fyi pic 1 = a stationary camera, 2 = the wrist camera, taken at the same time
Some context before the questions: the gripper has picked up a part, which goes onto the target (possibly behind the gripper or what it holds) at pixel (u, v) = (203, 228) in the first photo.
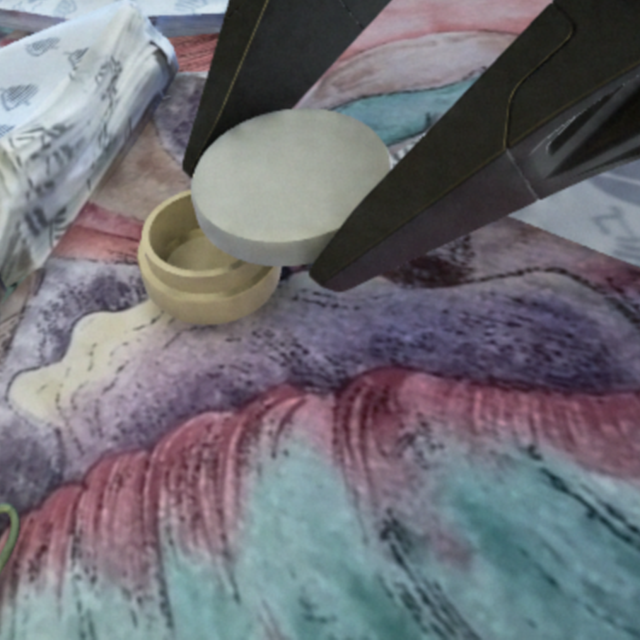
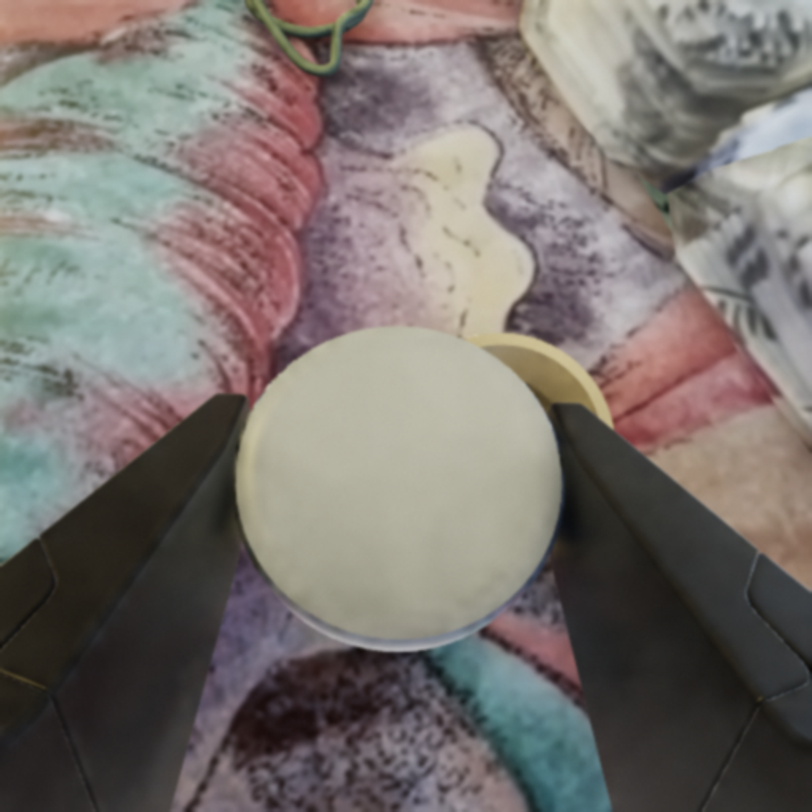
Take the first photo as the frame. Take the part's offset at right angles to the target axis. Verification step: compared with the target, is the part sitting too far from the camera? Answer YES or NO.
NO

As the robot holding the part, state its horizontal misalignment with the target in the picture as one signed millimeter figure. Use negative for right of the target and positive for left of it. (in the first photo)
-19.4 mm

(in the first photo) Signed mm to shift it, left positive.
19.4 mm

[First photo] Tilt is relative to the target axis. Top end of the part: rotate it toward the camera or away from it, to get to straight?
Away

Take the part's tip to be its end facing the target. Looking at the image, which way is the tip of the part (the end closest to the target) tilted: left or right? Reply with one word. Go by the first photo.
right
